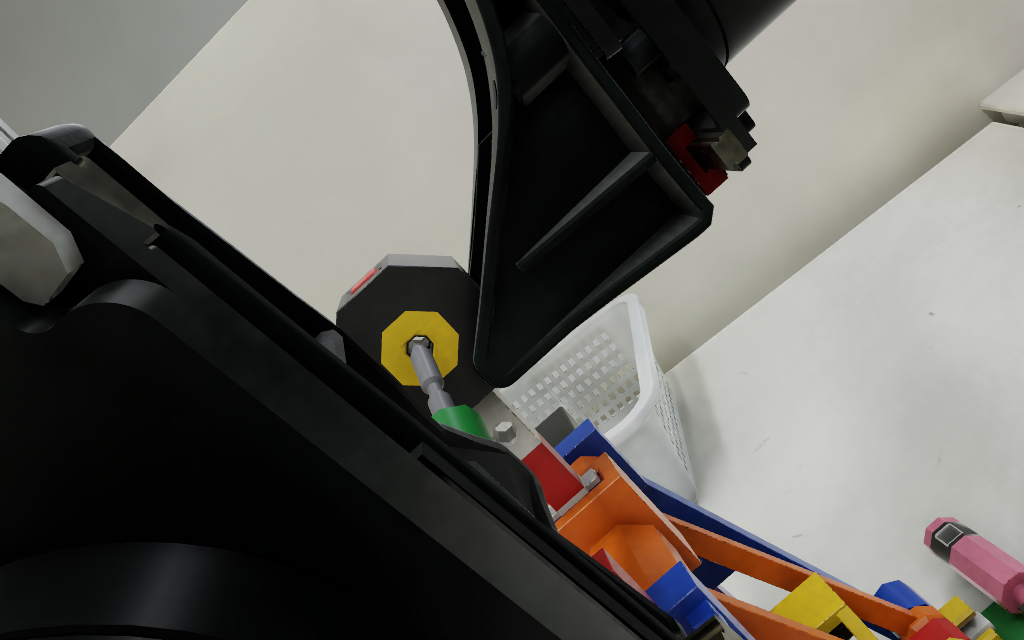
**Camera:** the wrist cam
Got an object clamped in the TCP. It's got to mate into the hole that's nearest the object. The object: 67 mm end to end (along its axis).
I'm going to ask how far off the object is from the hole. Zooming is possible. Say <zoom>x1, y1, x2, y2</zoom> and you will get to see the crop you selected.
<zoom>340, 270, 480, 410</zoom>
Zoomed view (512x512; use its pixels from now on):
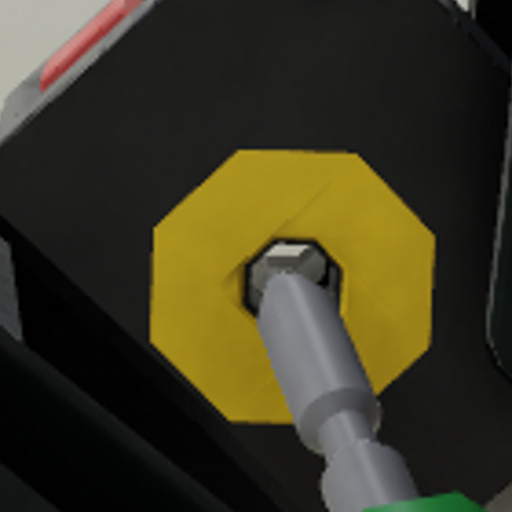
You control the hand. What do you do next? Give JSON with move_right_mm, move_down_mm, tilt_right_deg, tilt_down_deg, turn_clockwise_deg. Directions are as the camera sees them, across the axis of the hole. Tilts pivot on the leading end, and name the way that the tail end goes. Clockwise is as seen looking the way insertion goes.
{"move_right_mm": 1.2, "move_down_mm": 4.0, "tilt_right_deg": -12, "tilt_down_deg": -24, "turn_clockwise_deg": 0}
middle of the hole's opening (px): (293, 287)
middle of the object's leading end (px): (283, 285)
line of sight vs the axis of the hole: 13°
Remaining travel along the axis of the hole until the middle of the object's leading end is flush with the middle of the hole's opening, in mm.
Hard to tell when looking along the axis: roughly 12 to 38 mm. A side view would settle it.
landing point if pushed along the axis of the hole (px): (277, 239)
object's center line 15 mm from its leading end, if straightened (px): (291, 333)
